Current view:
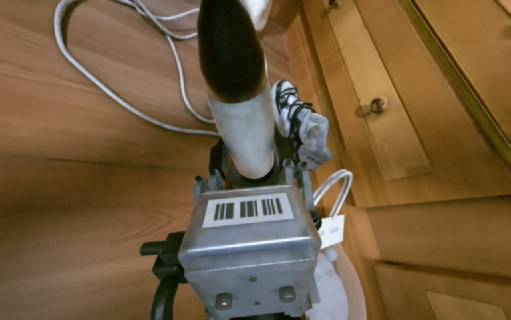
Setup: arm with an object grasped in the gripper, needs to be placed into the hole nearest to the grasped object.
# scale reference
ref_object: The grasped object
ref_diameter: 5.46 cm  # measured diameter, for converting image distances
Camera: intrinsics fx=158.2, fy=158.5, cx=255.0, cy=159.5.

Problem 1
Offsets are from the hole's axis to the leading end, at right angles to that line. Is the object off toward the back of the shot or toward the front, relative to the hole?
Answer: Toward the front
